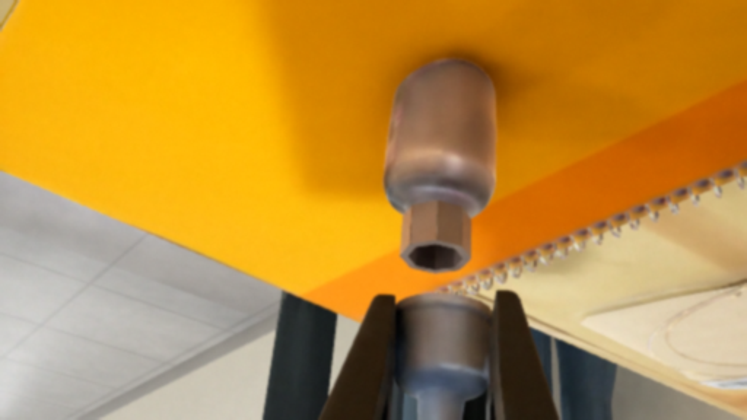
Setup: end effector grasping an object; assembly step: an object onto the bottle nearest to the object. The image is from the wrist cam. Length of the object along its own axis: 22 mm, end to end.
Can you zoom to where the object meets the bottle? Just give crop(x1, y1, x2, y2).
crop(250, 100, 570, 420)
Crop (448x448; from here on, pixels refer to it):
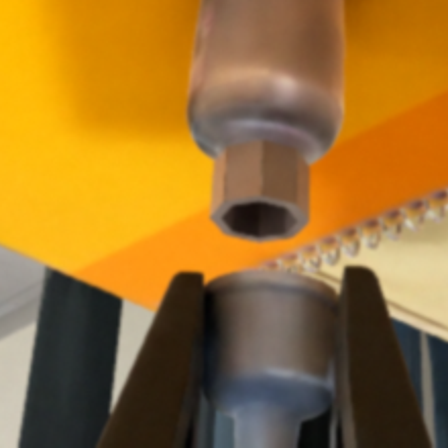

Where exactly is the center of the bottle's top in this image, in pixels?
(259, 220)

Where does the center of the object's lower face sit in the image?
(269, 297)

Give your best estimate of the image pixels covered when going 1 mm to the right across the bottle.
7.7

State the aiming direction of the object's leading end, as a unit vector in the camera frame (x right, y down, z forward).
[0.08, -0.85, 0.52]

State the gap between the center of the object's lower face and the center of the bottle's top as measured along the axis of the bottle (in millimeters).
12.1 mm

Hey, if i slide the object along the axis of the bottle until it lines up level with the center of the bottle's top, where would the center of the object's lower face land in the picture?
(272, 210)

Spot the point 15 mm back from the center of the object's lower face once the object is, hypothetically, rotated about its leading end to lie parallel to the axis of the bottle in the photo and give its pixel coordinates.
(265, 418)

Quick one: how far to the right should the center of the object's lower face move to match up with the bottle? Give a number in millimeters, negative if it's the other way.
-1.6

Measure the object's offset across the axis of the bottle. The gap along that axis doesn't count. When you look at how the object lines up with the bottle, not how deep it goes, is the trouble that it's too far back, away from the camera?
No

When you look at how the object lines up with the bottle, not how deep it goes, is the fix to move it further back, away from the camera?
Yes
